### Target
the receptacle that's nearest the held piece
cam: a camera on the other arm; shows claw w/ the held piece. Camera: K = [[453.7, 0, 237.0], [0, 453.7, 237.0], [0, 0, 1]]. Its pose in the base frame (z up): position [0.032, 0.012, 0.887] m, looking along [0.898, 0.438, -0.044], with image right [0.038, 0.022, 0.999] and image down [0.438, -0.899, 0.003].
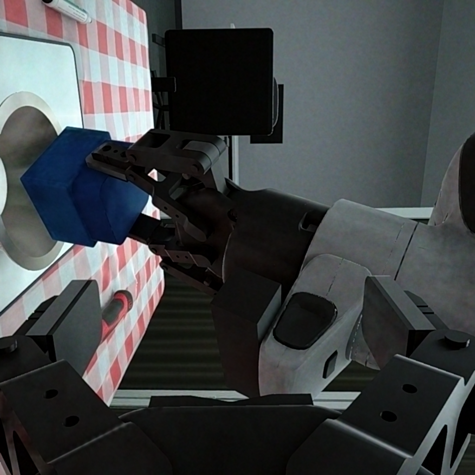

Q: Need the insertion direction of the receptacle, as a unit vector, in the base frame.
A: [0.00, 0.00, -1.00]

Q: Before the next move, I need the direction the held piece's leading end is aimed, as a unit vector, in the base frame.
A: [0.09, 0.23, -0.97]

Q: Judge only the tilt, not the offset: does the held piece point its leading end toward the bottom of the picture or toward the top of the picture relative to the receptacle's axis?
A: up

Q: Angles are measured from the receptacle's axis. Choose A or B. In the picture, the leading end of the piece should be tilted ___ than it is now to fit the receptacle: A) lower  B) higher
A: A

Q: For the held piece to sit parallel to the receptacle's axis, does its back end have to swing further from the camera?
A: yes

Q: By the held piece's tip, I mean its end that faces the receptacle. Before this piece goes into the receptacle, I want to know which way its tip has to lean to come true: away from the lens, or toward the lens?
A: Toward the lens

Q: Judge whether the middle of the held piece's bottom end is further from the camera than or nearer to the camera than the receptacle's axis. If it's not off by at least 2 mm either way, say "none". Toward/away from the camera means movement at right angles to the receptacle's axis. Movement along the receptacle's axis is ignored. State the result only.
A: none

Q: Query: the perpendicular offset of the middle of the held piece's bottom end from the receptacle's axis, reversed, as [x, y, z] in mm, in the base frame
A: [0.4, 0.5, 0.0]
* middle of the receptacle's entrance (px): [37, 183]
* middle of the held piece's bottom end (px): [58, 183]
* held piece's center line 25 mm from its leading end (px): [87, 188]
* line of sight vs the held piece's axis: 55 degrees
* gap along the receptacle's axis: 17.2 mm
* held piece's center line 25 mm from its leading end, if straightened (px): [90, 183]
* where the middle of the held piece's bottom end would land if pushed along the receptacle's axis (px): [37, 183]
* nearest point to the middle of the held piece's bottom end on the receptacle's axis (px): [59, 183]
